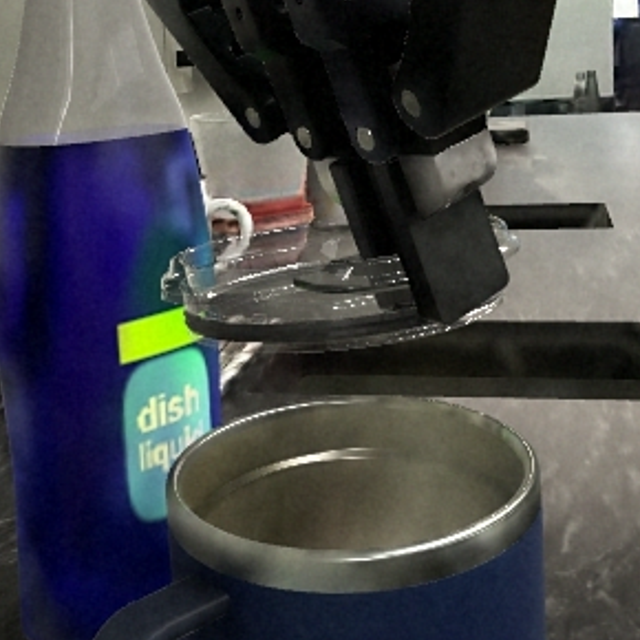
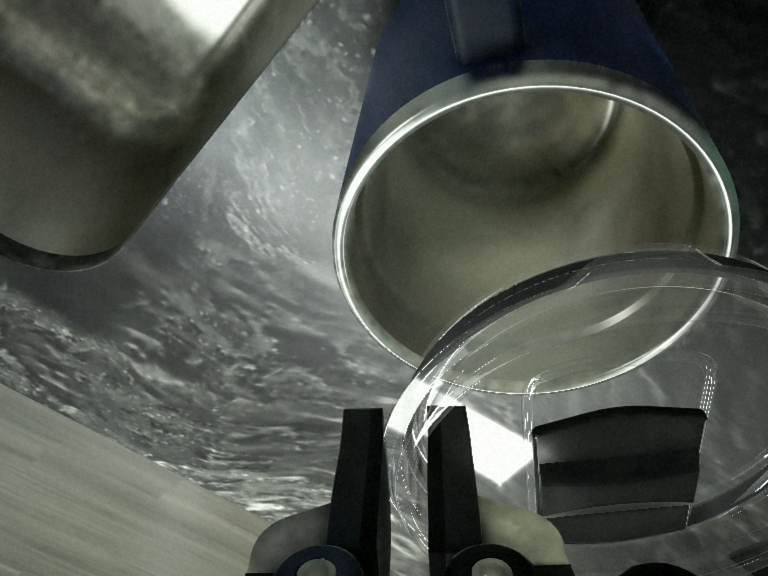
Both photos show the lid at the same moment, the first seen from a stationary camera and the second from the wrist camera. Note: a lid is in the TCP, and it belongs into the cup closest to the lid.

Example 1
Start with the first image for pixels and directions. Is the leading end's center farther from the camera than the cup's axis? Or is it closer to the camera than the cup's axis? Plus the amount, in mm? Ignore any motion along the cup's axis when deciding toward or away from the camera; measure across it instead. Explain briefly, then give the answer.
The first image: leading end at [346, 311], cup at [351, 460]
The second image: leading end at [607, 406], cup at [527, 266]
Let g be the gap along the axis, d the offset away from the first image's camera, and s the offset to the right in the first image
s ≈ 0.7 mm
In the first image it looks 36.4 mm out along the axis: 0.91 g + 0.41 d = 36.4
In the second image it looks 12.6 mm across the axis (right is positive): 0.75 d - 0.66 s = 12.6
Solving: g = 32.2 mm, d = 17.4 mm
So: 17.4 mm farther

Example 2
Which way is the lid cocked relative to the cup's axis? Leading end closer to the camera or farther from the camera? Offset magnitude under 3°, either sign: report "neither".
closer
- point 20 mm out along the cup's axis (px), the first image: [347, 380]
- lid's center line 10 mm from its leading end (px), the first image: [341, 273]
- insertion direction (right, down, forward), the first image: [0.06, 0.99, 0.12]
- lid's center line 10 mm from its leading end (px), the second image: [620, 447]
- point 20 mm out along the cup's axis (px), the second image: [533, 327]
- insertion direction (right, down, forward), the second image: [0.09, -0.64, 0.76]
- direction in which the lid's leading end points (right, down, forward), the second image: [0.00, -0.63, 0.77]
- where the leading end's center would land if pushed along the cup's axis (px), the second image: [586, 300]
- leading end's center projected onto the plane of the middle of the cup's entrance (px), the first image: [352, 431]

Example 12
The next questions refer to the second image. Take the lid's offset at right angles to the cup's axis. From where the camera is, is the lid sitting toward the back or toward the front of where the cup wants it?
back

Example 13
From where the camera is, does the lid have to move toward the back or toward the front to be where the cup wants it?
front
